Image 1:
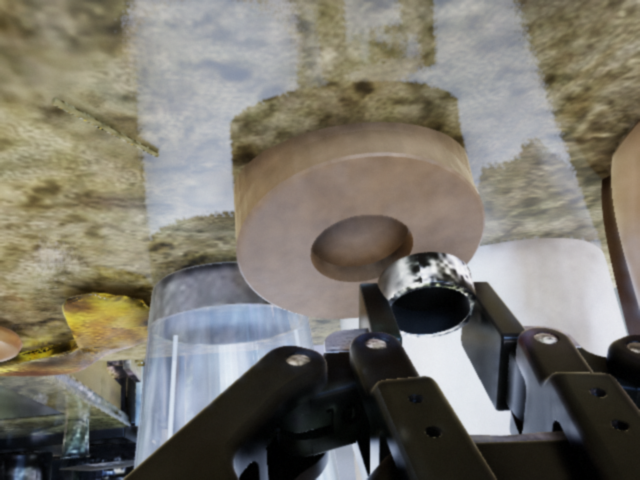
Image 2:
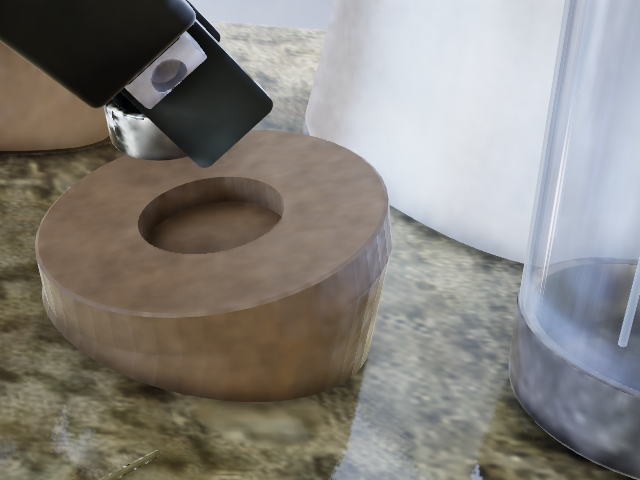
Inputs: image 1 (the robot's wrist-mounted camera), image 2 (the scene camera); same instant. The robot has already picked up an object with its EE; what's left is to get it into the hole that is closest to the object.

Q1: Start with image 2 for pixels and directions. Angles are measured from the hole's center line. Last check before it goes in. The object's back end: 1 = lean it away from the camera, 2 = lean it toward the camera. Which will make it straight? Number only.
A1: 1

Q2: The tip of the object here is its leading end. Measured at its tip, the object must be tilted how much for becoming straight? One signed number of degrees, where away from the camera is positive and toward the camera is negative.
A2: -6°

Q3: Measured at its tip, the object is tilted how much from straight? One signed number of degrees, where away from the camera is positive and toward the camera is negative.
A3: +6°

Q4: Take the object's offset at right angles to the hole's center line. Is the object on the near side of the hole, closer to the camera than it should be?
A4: No

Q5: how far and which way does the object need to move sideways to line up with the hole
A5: 5 mm right

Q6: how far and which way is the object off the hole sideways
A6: 5 mm left

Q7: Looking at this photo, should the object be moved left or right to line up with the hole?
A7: It should be moved right.
